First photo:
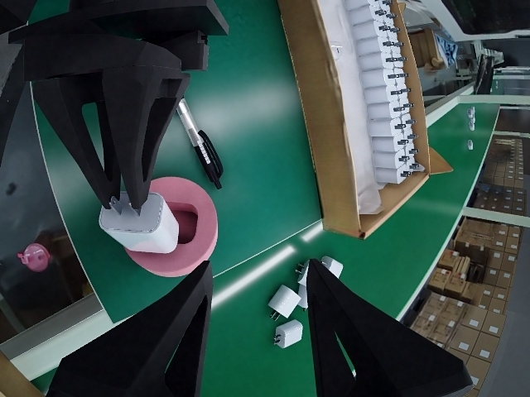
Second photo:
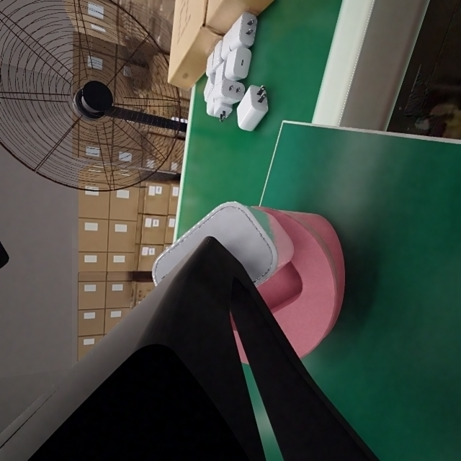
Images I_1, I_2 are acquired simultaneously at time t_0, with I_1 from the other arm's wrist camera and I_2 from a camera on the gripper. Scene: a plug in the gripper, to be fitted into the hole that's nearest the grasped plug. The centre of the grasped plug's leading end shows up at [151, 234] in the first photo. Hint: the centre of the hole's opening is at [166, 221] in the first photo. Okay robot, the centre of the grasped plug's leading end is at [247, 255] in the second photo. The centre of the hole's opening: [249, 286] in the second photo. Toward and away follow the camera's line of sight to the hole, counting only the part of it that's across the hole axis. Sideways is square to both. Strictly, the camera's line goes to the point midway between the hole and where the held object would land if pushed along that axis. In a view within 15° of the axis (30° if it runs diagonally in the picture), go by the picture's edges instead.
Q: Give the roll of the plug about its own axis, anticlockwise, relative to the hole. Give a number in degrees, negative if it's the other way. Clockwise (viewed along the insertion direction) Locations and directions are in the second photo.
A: 2
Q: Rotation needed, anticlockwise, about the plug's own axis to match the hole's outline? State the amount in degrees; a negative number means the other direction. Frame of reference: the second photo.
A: -2
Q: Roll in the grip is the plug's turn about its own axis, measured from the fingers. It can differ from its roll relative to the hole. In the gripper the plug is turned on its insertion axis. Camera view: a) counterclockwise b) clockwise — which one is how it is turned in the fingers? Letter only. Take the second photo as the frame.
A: a
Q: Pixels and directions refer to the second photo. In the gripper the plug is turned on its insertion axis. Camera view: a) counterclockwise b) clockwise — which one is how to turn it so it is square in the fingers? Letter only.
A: b
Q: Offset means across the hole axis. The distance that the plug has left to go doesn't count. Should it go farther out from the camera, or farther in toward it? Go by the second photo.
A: Farther out from the camera, 7 mm.
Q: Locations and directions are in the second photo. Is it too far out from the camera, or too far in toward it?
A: Too far in toward the camera, 7 mm.
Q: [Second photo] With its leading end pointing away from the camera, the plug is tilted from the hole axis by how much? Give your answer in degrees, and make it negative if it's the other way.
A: 4
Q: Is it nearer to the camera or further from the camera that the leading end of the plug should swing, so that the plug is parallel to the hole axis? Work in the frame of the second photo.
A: nearer
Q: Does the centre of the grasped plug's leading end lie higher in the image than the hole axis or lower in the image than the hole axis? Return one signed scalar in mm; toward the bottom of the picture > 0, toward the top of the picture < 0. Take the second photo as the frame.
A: -14
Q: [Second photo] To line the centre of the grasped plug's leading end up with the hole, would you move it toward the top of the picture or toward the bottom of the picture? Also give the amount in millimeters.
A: down, 14 mm
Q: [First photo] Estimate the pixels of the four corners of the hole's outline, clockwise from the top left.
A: [141, 199], [199, 204], [194, 245], [133, 238]
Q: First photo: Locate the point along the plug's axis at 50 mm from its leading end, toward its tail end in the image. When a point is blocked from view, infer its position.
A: [125, 205]
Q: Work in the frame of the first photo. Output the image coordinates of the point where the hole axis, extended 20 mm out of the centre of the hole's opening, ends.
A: [160, 211]
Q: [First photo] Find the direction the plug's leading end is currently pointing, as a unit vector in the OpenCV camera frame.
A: [-0.07, 0.44, 0.89]
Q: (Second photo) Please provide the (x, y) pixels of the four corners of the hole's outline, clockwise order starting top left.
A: [199, 281], [270, 230], [311, 291], [231, 337]
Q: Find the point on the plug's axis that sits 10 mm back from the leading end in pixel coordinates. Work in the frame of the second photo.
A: [240, 256]
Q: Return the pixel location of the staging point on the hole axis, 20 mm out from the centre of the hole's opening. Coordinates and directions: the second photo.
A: [233, 296]
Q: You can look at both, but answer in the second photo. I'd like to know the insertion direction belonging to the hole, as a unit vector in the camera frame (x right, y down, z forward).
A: [0.41, -0.01, 0.91]
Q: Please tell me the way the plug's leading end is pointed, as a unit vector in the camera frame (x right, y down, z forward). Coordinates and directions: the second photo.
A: [0.35, 0.01, 0.94]
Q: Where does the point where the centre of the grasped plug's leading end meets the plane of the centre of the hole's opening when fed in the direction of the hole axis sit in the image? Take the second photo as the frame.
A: [249, 254]
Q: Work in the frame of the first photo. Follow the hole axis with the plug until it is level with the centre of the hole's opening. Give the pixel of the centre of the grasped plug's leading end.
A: [152, 236]
